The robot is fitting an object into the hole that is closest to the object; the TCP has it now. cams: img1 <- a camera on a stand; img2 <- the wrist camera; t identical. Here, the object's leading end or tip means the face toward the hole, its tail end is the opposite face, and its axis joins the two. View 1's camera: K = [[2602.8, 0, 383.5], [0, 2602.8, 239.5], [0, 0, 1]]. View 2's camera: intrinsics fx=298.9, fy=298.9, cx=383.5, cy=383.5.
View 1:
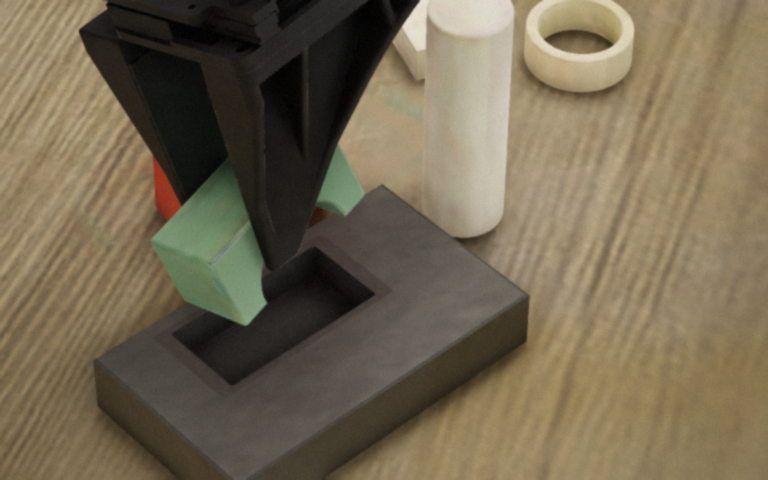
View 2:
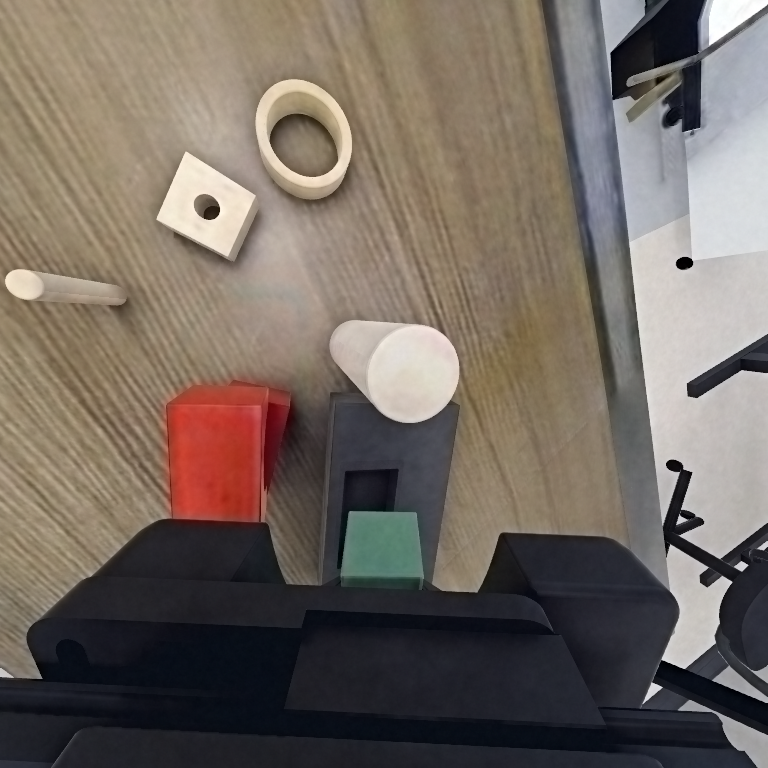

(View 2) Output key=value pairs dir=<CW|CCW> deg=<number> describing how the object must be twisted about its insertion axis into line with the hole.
dir=CW deg=7

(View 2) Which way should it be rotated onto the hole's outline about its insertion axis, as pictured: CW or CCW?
CW

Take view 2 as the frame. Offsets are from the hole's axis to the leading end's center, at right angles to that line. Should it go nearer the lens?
No

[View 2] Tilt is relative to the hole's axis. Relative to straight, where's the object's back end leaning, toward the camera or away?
It's leaning away from the camera.

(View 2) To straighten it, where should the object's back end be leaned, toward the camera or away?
It should be leaned toward the camera.

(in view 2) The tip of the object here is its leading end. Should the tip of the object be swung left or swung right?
It should be swung left.

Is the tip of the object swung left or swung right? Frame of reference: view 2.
It's swung right.

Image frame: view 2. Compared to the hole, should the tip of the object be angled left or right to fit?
Left.
